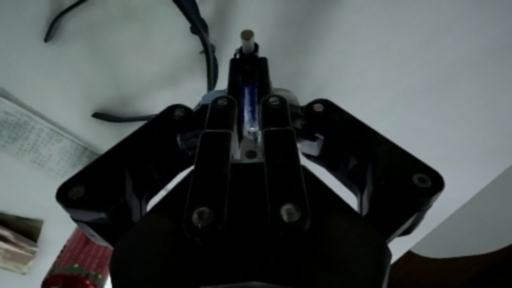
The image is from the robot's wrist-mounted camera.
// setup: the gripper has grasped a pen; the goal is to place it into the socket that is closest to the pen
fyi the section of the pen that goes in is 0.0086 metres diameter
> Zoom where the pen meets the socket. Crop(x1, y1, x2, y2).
crop(190, 90, 290, 190)
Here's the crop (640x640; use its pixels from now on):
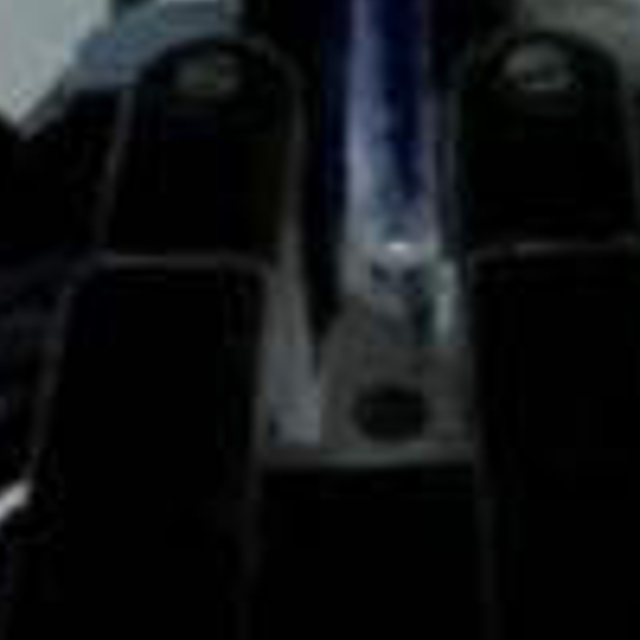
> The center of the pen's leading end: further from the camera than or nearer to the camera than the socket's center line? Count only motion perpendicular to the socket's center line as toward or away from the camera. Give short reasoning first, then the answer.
Leading end at (418, 371), socket at (391, 413)
Gap along the axis ≈ 3.6 mm
Pushed straight in, it lands at (417, 387)
Its miss has a component of 27.0 px further from the camera
Scale that way ≈ 5.46 px/mm
Offset = 27.0 / 5.46 = 4.9 mm
Final answer: further
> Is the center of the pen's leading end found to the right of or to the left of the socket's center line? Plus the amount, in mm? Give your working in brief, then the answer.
Leading end at (418, 371), socket at (391, 413)
Gap along the axis ≈ 3.6 mm
Pushed straight in, it lands at (417, 387)
Its miss has a component of 25.9 px to the right
Scale that way ≈ 6.85 px/mm
Offset = 25.9 / 6.85 = 3.8 mm
Final answer: right, 3.8 mm
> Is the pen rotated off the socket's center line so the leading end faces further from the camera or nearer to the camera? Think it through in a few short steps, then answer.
If it were straight, the pen would be seen about 38° from end-on
It's seen about 22° from end-on
Its tail end leans 38 - 22 = 16° nearer to the camera, so its leading end points further from the camera
Final answer: further
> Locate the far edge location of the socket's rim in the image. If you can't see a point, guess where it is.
(392, 382)
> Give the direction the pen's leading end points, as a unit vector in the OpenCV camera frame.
[0.03, 0.38, 0.92]
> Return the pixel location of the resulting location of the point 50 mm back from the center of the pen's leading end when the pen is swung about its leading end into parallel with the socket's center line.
(424, 124)
